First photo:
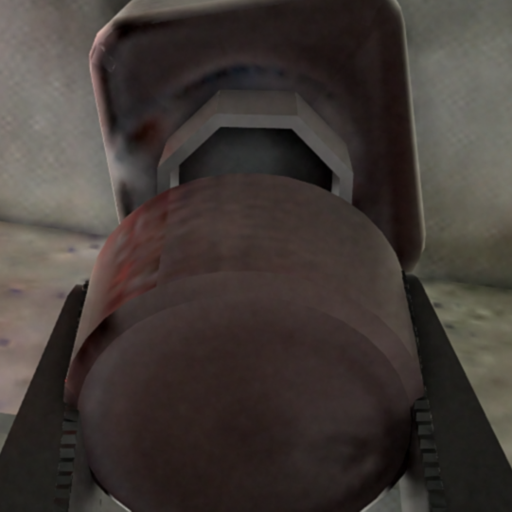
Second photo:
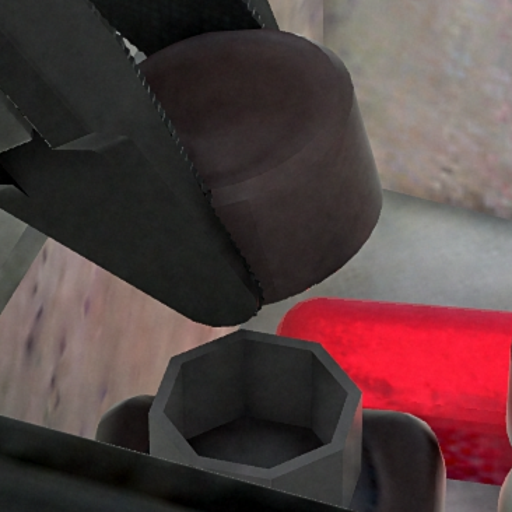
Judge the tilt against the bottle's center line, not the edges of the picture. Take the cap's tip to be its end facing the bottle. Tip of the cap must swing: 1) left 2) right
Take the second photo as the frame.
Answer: 1
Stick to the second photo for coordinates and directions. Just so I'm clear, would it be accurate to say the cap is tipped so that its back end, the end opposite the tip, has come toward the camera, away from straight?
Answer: No
